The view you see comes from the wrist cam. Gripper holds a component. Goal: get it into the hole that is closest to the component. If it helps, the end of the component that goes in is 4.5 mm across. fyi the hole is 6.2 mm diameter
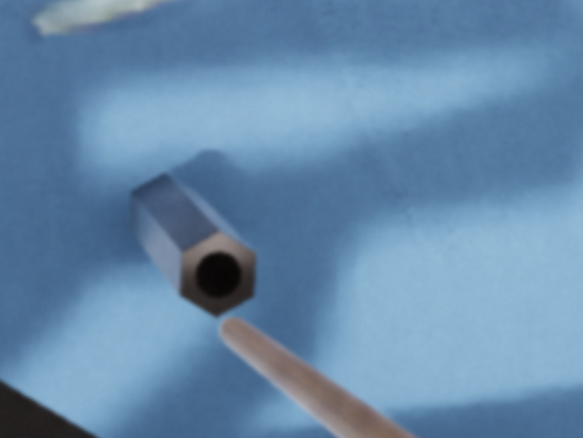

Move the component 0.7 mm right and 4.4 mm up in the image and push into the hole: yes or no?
No. Tilt the component's back end 6 degrees left, pivoting on its leading end. Then make that move, and guide it straight in.
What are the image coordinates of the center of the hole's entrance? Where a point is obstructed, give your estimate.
(218, 274)
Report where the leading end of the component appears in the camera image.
(229, 328)
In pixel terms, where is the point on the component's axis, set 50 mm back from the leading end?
(349, 418)
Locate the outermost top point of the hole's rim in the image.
(218, 251)
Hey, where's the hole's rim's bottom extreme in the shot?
(218, 298)
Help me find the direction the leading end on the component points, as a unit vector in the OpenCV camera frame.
[-0.28, 0.00, 0.96]
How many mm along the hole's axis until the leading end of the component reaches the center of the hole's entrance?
Can't tell exactly from nearly end-on: roughly 5 to 40 mm. A side view would settle it.
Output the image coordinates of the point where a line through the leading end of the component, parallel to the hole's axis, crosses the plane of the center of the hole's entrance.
(213, 307)
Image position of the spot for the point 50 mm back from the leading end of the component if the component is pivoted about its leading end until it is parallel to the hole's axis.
(303, 422)
